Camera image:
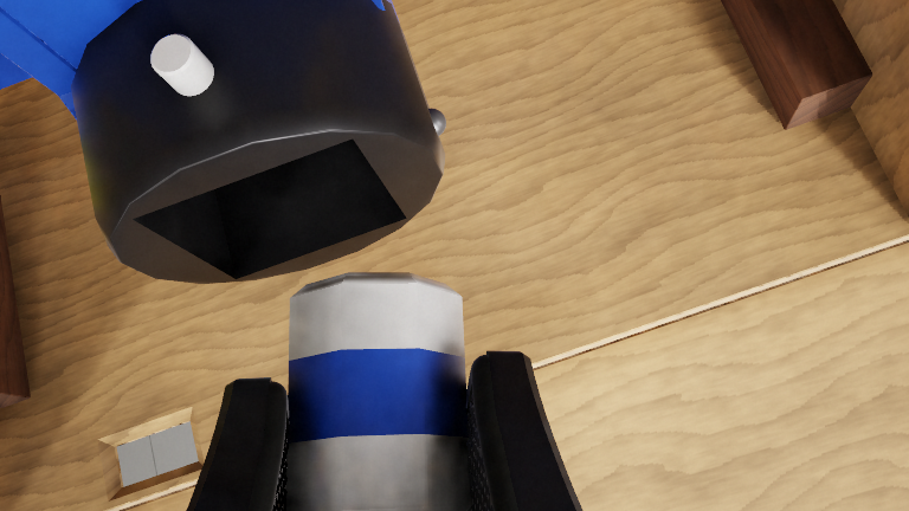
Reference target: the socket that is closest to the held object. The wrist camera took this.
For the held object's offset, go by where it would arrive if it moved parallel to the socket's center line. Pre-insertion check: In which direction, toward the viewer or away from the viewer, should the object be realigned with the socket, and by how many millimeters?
Toward the viewer, 2 mm

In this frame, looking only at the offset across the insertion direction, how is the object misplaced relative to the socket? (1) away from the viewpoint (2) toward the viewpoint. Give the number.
1

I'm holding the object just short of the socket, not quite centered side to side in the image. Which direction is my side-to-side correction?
Leftward.

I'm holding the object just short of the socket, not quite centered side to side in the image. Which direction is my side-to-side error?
Rightward.

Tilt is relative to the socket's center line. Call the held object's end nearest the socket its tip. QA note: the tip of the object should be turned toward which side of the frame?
Left

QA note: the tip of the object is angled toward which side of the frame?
Right

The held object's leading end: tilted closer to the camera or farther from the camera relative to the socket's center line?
Closer

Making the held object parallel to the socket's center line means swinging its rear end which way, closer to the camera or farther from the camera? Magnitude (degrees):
Closer, 2 degrees
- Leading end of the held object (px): [375, 291]
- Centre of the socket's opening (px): [286, 218]
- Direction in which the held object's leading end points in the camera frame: [-0.04, -0.95, 0.30]
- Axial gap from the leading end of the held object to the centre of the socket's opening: 13 mm
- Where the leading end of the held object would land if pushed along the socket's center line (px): [350, 207]
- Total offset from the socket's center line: 9 mm
